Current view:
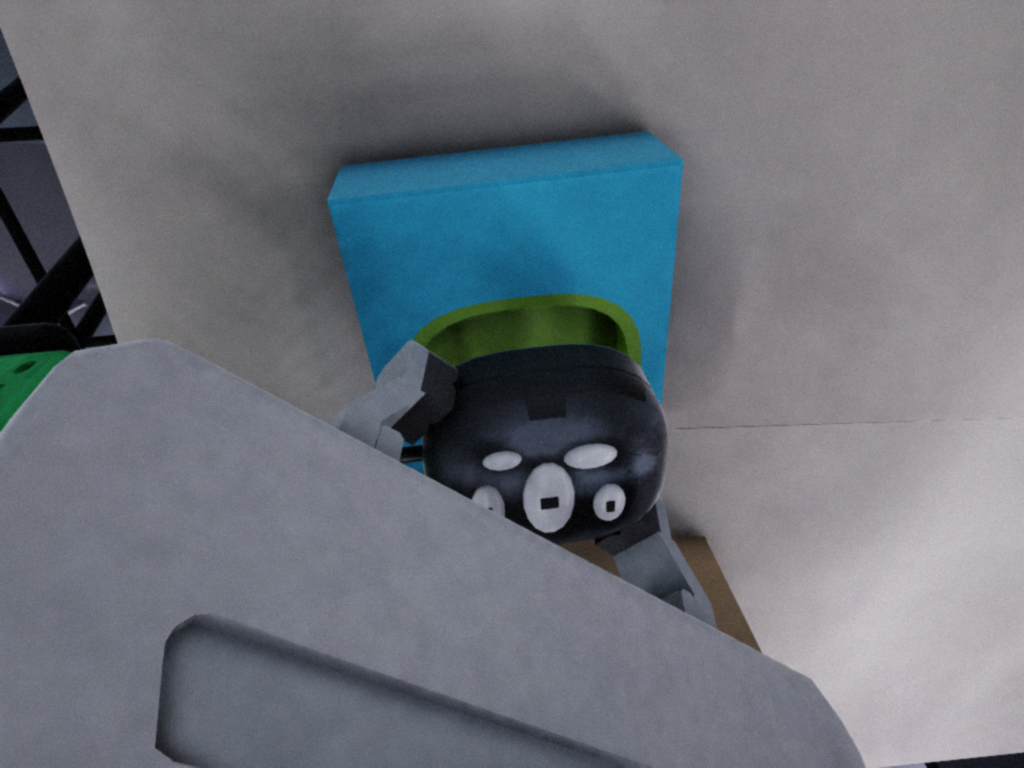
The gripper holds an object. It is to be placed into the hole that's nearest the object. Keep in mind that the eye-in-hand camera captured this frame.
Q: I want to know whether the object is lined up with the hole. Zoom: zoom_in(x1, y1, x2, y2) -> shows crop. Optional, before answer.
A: zoom_in(300, 220, 670, 590)
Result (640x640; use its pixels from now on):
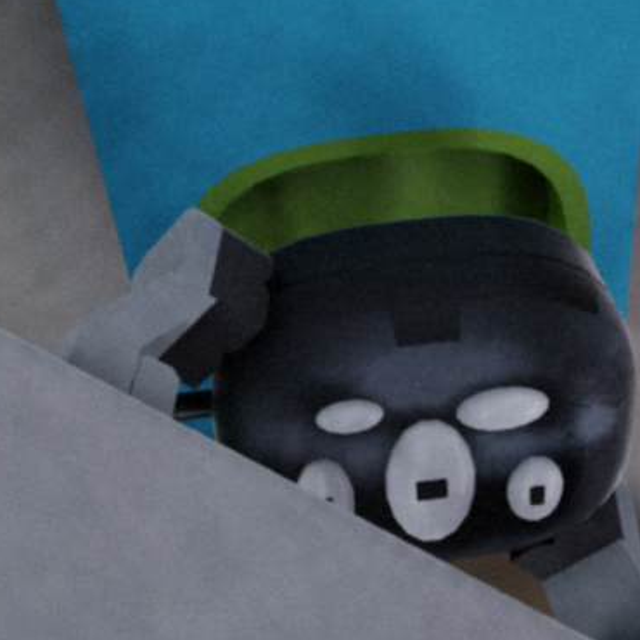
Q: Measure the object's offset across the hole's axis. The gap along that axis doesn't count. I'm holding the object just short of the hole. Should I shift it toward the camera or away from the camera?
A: I should shift it away from the camera.
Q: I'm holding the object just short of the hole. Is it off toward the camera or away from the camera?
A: It's off toward the camera.
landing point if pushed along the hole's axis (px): [394, 280]
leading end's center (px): [410, 350]
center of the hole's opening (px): [389, 285]
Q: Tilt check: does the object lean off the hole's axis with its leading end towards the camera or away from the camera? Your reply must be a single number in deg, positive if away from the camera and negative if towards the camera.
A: 3
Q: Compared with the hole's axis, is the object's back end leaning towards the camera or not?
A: yes
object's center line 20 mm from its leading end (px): [427, 427]
